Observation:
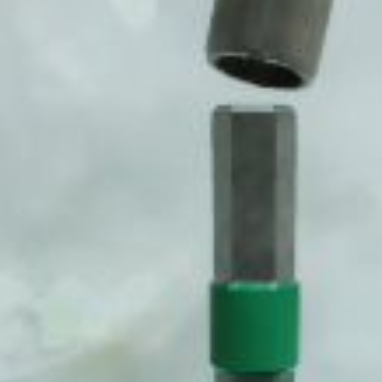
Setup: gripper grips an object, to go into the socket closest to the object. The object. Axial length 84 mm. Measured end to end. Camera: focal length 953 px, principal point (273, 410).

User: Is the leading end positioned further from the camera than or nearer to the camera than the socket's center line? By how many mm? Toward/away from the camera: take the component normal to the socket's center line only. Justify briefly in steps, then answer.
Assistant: Leading end at (254, 105), socket at (259, 72)
Gap along the axis ≈ 3.5 mm
Pushed straight in, it lands at (260, 72)
Its miss has a component of 0.2 px nearer to the camera
Scale that way ≈ 2.56 px/mm
Offset = 0.2 / 2.56 = 0.1 mm
Answer: 0.1 mm nearer

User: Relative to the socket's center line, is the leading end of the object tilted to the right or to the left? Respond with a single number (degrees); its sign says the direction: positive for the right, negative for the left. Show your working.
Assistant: Leading end at (254, 105)
20 mm back along its center line: (254, 292)
If it were straight, that would be at (215, 289)
The difference has a component of 39.1 px to the right
At about 9.09 px/mm, that's 39.1 / 9.09 = 4.3 mm
Its rear end leans asin(4.3 / 20) = 12° that way, so its leading end points to the left
Answer: -12

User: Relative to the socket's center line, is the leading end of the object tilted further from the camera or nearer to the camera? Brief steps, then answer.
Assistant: If it were straight, the object would be seen about 77° from end-on
It's seen about 87° from end-on
Its rear end leans 87 - 77 = 10° further from the camera, so its leading end points nearer to the camera
Answer: Nearer

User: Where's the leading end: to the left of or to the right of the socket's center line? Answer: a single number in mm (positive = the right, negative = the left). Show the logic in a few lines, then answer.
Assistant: Leading end at (254, 105), socket at (259, 72)
Gap along the axis ≈ 3.5 mm
Pushed straight in, it lands at (260, 72)
Its miss has a component of 1.5 px to the right
Scale that way ≈ 9.41 px/mm
Offset = 1.5 / 9.41 = 0.2 mm
Answer: 0.2

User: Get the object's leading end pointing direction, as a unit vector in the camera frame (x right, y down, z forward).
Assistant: [0.00, -0.97, -0.25]

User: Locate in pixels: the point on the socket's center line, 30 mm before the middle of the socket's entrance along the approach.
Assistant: (202, 348)

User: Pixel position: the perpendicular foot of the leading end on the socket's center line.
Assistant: (252, 105)
